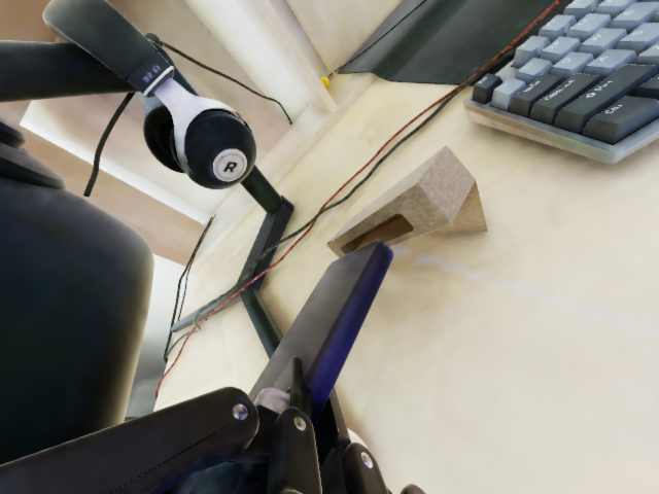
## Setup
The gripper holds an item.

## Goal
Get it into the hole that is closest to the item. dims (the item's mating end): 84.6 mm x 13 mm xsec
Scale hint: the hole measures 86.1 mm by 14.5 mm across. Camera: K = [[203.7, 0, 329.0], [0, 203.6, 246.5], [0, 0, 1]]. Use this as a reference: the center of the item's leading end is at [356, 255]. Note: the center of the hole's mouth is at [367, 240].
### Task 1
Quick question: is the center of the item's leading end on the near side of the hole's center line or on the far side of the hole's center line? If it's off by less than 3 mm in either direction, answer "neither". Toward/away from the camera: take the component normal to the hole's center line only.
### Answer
neither
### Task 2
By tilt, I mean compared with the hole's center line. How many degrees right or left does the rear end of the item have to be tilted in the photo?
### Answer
8° left.
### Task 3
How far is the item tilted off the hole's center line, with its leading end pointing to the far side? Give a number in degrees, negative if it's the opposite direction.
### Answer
-3
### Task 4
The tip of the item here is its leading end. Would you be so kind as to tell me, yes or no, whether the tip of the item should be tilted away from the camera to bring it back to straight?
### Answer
Yes
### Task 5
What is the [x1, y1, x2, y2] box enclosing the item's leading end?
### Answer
[333, 239, 392, 266]
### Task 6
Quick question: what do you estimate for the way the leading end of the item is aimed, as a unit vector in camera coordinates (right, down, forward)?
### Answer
[0.50, -0.77, 0.40]
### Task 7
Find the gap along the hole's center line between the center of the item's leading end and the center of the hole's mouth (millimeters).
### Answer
16.2 mm
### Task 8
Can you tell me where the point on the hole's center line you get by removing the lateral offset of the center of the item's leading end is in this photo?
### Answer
[356, 254]
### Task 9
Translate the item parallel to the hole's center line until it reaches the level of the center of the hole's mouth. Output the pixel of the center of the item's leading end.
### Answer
[367, 241]
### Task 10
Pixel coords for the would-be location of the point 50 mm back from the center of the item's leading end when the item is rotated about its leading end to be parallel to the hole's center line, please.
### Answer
[314, 308]
